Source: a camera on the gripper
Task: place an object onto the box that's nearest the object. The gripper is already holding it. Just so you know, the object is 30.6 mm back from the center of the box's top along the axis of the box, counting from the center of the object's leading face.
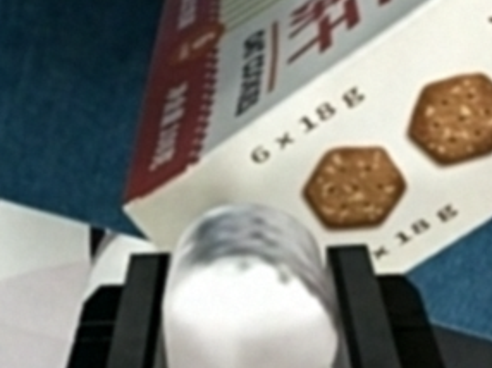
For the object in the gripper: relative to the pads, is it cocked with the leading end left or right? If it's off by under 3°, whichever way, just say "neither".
neither

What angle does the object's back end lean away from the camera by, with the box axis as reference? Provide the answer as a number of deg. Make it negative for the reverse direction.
0

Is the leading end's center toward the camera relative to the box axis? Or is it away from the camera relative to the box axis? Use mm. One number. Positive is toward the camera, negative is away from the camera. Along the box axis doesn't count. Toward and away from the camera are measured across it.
9

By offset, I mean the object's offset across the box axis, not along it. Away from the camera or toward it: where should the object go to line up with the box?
Away from it
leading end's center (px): (248, 263)
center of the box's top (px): (326, 208)
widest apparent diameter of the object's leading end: 149 px
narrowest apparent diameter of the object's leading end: 122 px
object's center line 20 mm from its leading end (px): (245, 340)
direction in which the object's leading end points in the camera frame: [0.06, -0.43, 0.90]
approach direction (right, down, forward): [0.05, -0.43, 0.90]
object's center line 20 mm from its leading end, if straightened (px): (247, 340)
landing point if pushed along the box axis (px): (249, 174)
